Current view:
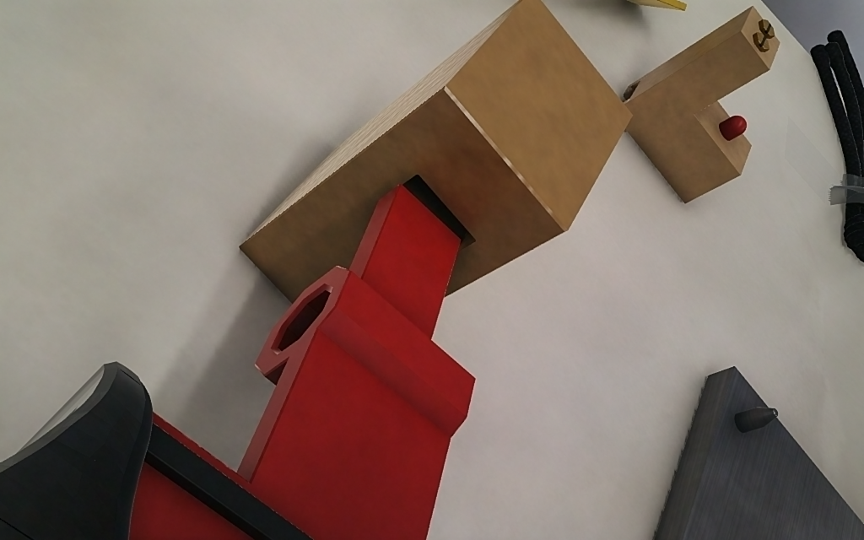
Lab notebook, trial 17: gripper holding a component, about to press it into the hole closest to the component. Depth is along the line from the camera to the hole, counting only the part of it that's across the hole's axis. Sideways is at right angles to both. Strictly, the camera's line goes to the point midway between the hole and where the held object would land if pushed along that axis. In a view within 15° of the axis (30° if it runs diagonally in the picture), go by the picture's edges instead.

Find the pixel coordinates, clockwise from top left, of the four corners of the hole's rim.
(394, 190), (417, 173), (476, 240), (452, 255)

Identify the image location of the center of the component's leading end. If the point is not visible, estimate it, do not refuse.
(420, 219)

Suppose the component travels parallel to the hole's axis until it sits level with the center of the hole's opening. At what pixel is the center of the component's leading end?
(427, 210)

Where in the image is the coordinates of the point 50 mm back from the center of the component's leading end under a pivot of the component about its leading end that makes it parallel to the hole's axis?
(298, 377)

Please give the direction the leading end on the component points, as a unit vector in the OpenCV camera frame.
[0.20, -0.61, 0.77]

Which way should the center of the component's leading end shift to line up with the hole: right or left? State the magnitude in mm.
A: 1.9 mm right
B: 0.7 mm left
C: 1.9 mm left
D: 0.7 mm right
A

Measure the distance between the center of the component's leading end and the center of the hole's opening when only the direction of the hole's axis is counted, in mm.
3.5 mm

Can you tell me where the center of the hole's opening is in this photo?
(435, 215)

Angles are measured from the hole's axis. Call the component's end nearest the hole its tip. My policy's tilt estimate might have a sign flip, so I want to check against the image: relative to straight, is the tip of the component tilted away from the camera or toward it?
The tip is tilted away from the camera.

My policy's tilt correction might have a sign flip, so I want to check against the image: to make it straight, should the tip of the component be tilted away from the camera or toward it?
The tip should be tilted toward the camera.

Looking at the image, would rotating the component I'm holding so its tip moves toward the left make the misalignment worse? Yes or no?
Yes

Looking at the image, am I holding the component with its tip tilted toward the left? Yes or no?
Yes

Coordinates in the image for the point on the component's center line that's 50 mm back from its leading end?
(358, 389)

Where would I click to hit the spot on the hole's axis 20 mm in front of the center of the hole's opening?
(393, 270)
